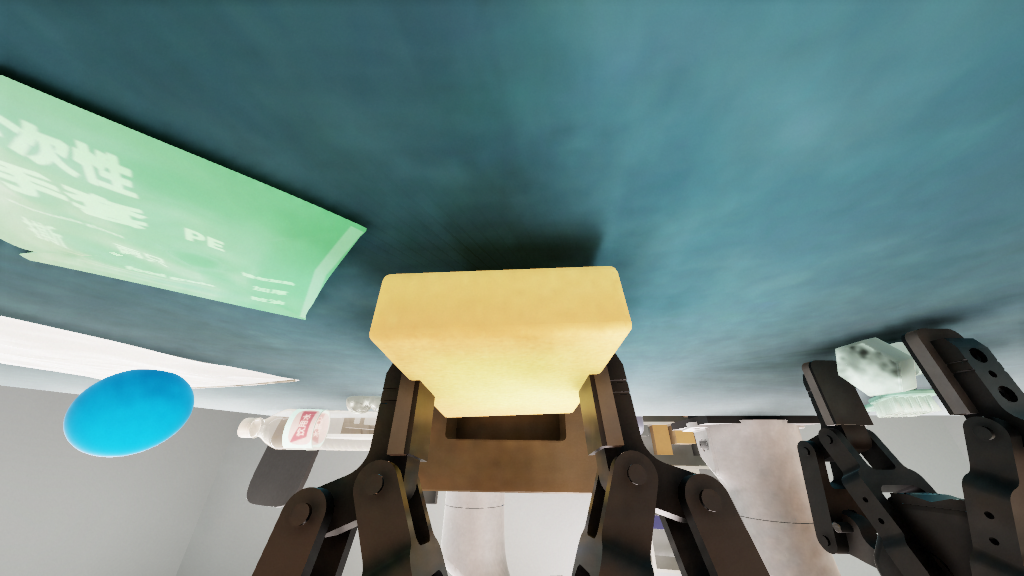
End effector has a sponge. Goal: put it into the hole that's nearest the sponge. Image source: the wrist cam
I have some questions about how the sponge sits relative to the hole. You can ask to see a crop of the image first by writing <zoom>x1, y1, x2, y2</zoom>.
<zoom>420, 270, 630, 480</zoom>
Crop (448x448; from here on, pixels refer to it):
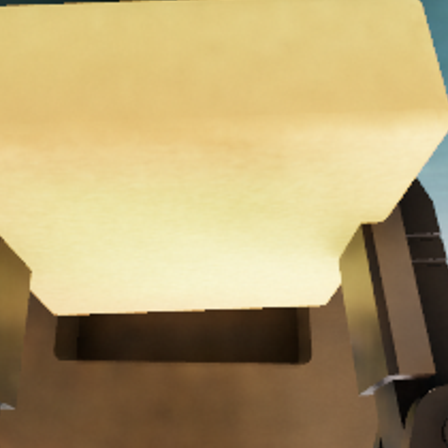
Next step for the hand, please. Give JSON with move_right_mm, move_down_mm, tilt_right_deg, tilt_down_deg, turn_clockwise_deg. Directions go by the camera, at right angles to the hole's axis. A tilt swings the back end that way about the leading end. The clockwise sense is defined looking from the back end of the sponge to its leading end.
{"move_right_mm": -2.9, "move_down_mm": 7.9, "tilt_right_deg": 0, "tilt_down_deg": 5, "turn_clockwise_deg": 3}
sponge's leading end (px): (188, 268)
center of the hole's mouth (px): (182, 314)
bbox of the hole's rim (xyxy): [52, 267, 312, 364]
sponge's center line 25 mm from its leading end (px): (184, 239)
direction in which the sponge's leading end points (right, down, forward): [0.03, 0.55, 0.83]
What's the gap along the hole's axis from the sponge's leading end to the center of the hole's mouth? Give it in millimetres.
Unclear from nearly end-on: about 24 to 45 mm. A side view would settle it.
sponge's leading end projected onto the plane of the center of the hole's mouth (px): (193, 284)
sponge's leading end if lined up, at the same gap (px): (176, 302)
